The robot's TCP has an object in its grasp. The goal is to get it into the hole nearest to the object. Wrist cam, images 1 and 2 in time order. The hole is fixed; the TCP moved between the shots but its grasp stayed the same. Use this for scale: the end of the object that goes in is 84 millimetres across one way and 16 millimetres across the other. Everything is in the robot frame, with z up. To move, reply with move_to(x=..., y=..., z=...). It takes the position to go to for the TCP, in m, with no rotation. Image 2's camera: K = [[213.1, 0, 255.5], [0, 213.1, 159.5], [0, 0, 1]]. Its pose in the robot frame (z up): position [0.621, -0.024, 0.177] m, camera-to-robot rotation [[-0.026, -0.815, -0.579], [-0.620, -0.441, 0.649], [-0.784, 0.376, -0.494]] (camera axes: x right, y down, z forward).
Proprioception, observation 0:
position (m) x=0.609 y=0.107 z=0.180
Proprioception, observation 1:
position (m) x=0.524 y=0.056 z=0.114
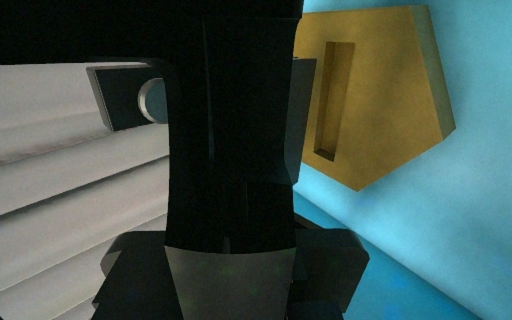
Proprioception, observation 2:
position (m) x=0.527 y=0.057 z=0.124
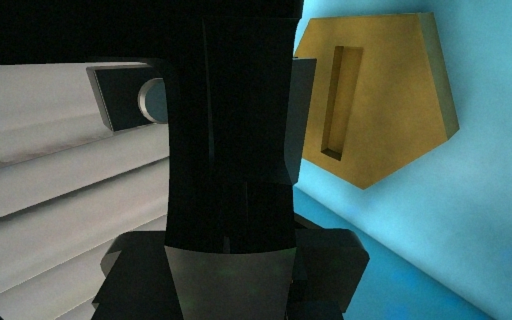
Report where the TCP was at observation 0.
x=0.609 y=0.107 z=0.180
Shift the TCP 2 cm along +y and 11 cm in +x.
move_to(x=0.637, y=0.077, z=0.124)
